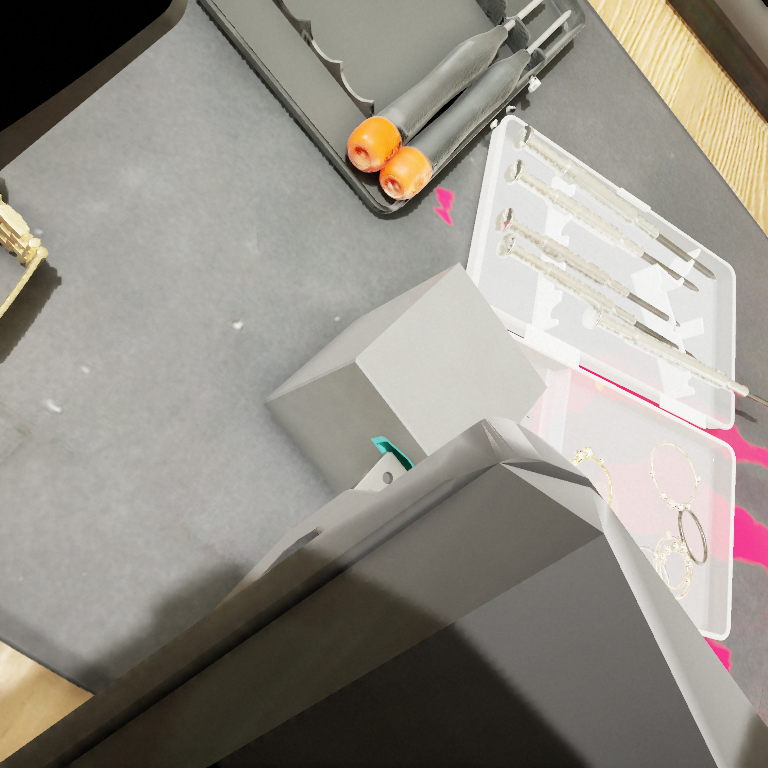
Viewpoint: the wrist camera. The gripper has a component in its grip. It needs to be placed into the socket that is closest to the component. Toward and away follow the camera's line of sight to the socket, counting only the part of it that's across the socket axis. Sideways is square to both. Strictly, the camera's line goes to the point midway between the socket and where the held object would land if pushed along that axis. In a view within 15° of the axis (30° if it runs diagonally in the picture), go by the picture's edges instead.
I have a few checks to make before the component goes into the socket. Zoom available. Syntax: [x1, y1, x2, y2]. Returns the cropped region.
[350, 410, 450, 510]
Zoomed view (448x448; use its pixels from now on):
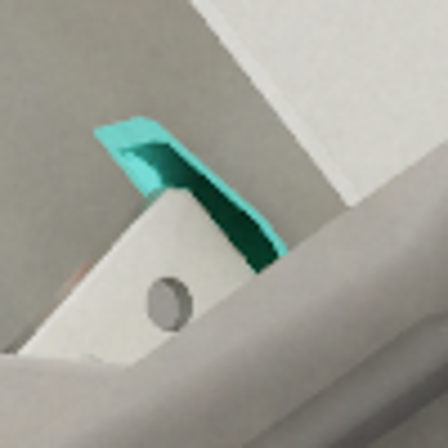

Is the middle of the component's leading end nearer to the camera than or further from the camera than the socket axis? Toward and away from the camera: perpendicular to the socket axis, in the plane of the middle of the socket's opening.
nearer

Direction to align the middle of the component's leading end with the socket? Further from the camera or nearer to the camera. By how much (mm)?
further, 2.3 mm
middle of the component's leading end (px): [221, 237]
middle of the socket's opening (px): [228, 239]
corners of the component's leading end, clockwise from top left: [163, 176], [179, 172], [279, 297], [263, 300]
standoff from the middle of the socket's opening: 1.4 mm
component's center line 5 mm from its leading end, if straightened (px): [149, 318]
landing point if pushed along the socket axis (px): [241, 214]
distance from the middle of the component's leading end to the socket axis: 2.3 mm
